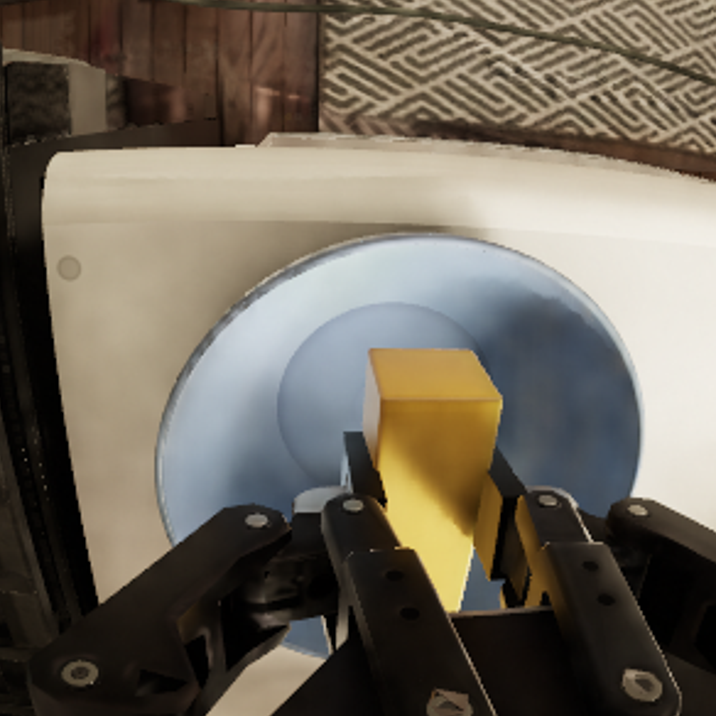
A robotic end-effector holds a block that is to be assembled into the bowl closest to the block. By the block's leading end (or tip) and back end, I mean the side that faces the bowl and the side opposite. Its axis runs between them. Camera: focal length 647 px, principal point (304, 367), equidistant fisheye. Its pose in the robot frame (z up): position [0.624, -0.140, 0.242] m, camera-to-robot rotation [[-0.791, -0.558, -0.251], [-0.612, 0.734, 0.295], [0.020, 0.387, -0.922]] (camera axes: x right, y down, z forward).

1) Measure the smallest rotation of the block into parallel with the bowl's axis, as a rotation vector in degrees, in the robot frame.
[2, 1, 0]
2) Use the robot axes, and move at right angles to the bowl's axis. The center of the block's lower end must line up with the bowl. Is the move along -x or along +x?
-x
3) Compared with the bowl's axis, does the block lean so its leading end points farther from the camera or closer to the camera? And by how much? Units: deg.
Closer, 2°
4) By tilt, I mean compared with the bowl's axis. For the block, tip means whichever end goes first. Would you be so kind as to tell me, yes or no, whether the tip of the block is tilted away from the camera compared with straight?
No
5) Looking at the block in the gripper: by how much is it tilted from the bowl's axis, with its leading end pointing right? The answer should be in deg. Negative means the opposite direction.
1
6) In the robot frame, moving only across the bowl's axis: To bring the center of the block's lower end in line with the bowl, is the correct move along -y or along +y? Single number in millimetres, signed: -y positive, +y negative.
-12
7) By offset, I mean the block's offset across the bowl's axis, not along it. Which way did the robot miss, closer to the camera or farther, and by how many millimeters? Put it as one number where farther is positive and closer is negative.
-23 mm
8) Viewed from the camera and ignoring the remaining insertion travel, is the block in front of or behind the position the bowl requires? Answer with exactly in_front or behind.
in_front
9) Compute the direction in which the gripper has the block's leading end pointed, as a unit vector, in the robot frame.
[0.02, -0.03, -1.00]
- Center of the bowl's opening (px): (413, 494)
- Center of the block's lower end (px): (405, 483)
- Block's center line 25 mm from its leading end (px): (421, 540)
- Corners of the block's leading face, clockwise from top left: (367, 346), (473, 348), (433, 587), (348, 589)
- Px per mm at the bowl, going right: 3.0
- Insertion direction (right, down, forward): [-0.02, -0.39, 0.92]
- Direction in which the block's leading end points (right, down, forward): [-0.02, -0.42, 0.91]
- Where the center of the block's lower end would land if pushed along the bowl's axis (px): (393, 439)
